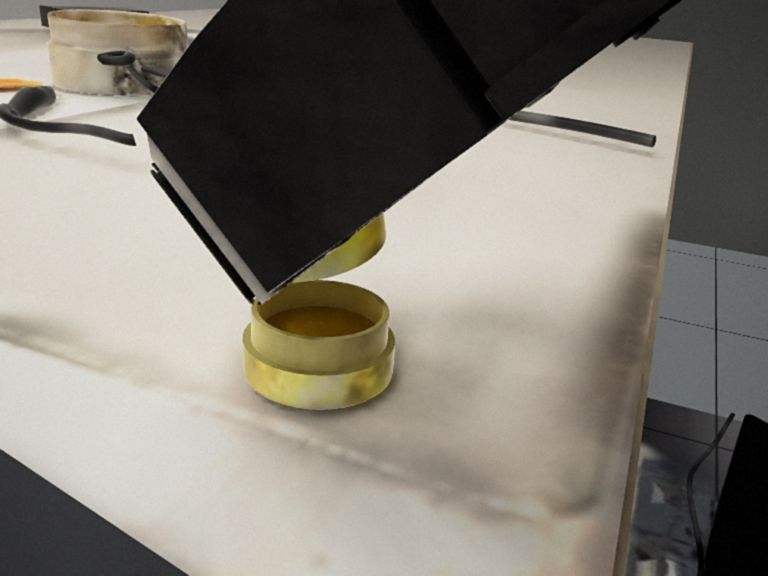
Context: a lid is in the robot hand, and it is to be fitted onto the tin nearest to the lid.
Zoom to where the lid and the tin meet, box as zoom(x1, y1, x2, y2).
zoom(190, 150, 440, 400)
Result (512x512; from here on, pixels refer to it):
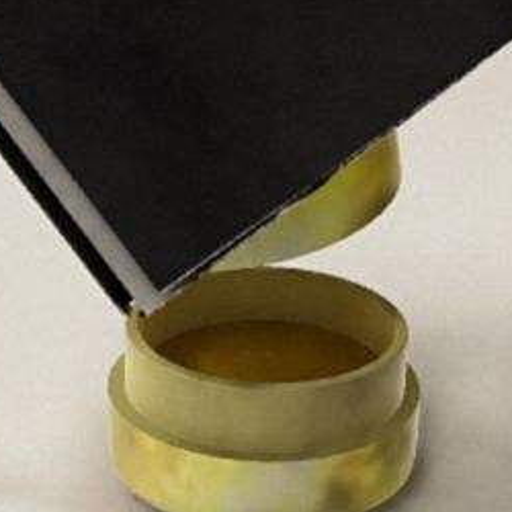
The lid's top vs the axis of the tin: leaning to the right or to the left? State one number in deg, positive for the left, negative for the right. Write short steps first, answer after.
Leading end at (246, 188)
10 mm back along its center line: (229, 93)
If it were straight, that would be at (249, 88)
The difference has a component of 19.6 px to the left
At about 10.82 px/mm, that's 19.6 / 10.82 = 1.8 mm
Its top leans asin(1.8 / 10) = 10° that way, so its leading end points to the right
So: 10
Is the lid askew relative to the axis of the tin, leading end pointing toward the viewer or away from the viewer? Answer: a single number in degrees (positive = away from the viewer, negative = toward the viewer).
7
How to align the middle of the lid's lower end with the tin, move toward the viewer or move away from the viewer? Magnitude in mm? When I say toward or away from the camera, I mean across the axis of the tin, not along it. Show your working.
Leading end at (246, 188), tin at (267, 321)
Gap along the axis ≈ 10.8 mm
Pushed straight on, it lands at (243, 290)
Its miss has a component of 30.1 px away from the viewer
Scale that way ≈ 4.38 px/mm
Offset = 30.1 / 4.38 = 6.9 mm
So: 6.9 mm toward
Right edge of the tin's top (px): (409, 326)
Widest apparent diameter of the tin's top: 281 px
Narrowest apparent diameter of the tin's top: 122 px
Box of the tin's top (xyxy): [126, 265, 407, 387]
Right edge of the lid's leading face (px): (401, 169)
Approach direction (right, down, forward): [-0.07, 0.91, 0.41]
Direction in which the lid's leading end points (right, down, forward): [0.11, 0.84, 0.53]
